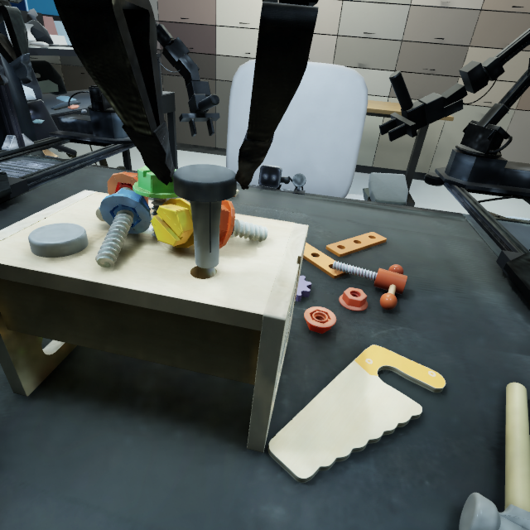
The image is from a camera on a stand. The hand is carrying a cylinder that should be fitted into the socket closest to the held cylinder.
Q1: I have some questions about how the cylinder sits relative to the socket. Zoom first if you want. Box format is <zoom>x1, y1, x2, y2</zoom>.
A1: <zoom>150, 190, 280, 320</zoom>
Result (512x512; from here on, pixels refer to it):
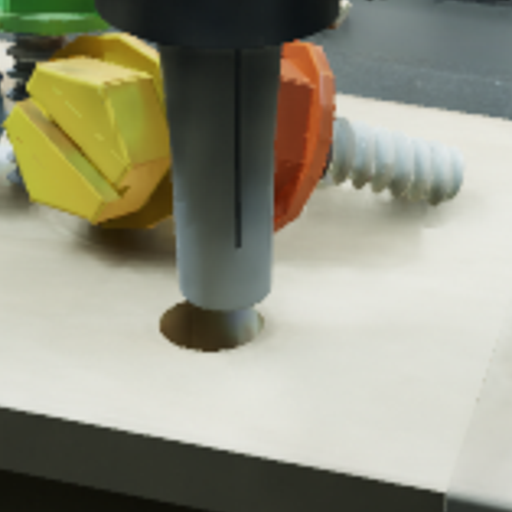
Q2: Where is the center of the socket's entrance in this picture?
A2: (211, 323)
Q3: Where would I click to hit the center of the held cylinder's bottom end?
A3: (225, 287)
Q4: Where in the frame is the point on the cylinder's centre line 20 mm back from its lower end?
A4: (223, 170)
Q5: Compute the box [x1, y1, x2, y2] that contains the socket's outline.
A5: [158, 296, 263, 351]
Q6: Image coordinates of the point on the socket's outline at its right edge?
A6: (264, 322)
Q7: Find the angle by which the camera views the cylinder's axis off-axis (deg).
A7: 58
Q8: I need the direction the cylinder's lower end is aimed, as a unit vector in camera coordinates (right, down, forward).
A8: [-0.07, 0.84, 0.54]
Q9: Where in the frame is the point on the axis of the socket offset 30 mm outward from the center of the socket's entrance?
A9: (208, 148)
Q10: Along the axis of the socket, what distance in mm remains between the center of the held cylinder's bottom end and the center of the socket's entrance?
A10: 7.7 mm
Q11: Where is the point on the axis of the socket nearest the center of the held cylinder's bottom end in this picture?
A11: (210, 280)
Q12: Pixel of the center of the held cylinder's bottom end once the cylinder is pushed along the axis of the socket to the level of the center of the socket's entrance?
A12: (226, 329)
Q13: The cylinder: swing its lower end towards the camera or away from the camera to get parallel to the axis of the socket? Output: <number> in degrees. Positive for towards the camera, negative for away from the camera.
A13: 1
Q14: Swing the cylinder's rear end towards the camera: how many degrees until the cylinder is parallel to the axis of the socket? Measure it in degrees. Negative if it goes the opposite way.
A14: -1
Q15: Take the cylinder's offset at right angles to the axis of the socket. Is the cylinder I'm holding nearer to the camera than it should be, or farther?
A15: It's nearer than it should be.
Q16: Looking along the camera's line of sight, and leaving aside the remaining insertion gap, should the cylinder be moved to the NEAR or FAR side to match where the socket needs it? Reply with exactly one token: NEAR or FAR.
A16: FAR
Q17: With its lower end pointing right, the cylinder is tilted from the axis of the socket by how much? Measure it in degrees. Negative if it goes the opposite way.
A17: 1
